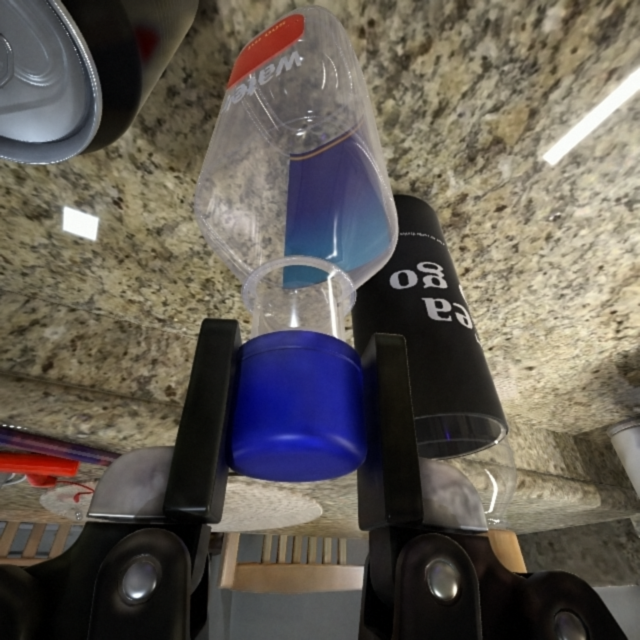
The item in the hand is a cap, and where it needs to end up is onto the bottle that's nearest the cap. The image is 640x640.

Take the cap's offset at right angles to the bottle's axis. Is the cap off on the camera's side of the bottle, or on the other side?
the camera's side
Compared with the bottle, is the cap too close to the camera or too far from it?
Too close
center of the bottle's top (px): (298, 355)
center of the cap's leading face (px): (297, 366)
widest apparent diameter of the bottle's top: 98 px
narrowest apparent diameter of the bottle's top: 52 px
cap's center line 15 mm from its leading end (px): (295, 427)
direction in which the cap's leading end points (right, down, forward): [-0.01, -0.80, 0.60]
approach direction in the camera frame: [-0.02, -0.80, 0.60]
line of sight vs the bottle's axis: 58°
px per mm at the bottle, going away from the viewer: 2.0
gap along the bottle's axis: 5.9 mm
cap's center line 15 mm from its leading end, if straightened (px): (295, 426)
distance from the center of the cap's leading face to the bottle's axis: 4.5 mm
